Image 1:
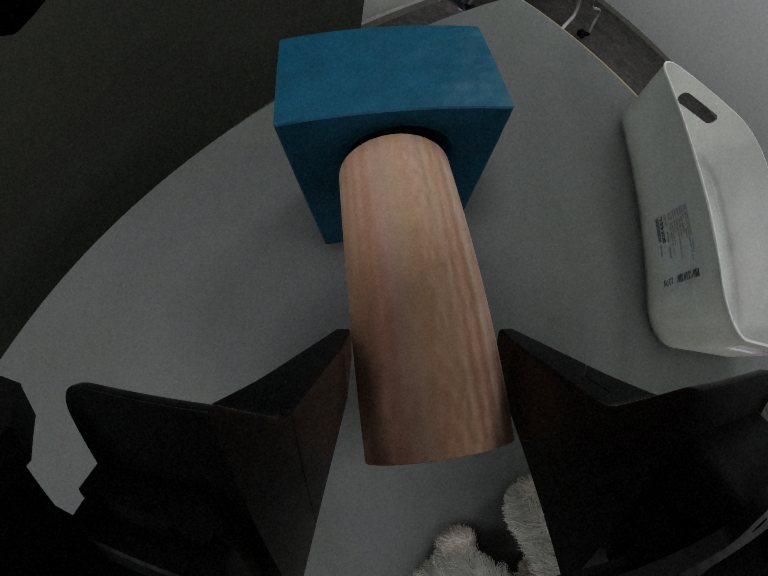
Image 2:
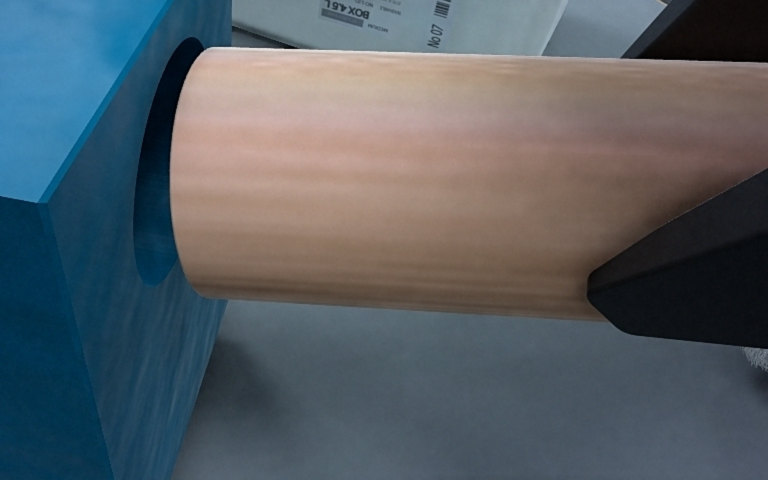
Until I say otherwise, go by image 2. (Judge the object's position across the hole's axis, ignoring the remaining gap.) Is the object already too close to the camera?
Yes
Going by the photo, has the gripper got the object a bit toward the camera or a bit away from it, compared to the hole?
A bit toward the camera, 4 mm.
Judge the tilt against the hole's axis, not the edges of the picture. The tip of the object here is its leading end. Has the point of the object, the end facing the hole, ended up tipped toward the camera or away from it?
Away from it
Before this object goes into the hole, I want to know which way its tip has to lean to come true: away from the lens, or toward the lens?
Toward the lens
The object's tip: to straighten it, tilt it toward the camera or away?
Toward, by 7°.
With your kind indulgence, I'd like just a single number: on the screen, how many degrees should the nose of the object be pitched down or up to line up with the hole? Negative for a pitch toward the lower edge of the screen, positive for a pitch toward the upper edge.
+8°
